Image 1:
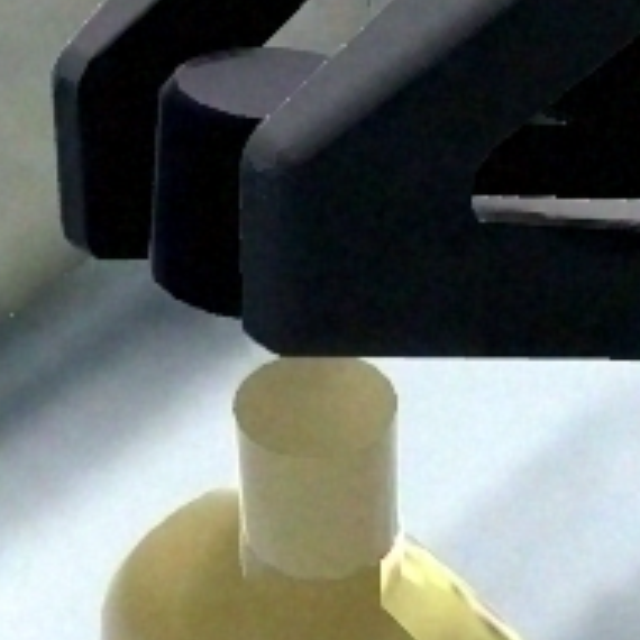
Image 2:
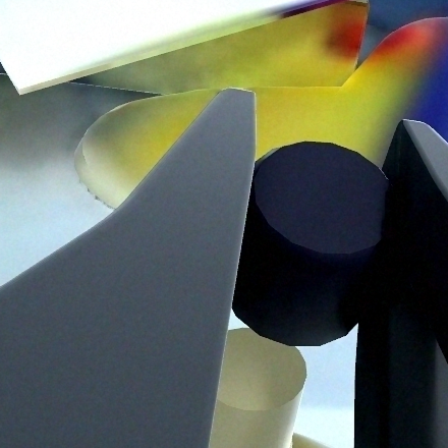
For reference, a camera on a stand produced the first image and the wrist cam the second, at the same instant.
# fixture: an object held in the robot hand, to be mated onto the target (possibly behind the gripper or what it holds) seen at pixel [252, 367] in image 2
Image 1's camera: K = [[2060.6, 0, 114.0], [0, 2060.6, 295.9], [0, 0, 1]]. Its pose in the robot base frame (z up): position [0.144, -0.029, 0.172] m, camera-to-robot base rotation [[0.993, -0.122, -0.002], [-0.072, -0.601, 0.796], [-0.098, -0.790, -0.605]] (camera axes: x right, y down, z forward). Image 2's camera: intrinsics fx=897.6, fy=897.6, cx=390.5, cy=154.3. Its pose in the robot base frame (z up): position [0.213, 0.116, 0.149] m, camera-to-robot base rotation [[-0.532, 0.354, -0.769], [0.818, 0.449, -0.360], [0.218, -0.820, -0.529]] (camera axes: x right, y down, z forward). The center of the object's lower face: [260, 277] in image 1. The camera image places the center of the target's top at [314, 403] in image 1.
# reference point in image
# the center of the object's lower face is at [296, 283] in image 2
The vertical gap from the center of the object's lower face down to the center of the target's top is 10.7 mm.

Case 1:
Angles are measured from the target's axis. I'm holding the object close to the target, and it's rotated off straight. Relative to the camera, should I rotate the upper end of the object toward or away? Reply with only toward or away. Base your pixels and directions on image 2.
away
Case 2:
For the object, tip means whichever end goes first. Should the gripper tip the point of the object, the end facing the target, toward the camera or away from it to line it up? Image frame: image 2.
Toward the camera
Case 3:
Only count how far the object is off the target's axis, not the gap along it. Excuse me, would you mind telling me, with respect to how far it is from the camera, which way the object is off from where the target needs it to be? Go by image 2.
Too far from the camera
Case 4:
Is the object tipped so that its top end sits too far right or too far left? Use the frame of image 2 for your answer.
right
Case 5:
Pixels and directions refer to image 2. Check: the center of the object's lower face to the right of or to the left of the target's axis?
right
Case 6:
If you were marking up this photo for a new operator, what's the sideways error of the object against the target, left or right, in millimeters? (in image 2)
Right, 2.6 mm
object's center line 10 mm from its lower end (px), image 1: [272, 139]
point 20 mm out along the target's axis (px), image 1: [302, 166]
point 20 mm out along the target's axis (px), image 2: [282, 217]
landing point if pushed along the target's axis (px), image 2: [279, 357]
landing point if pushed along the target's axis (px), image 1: [269, 397]
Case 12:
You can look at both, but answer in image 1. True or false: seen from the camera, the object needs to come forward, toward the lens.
True
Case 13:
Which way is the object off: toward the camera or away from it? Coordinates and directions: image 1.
Away from the camera, 0.9 mm.
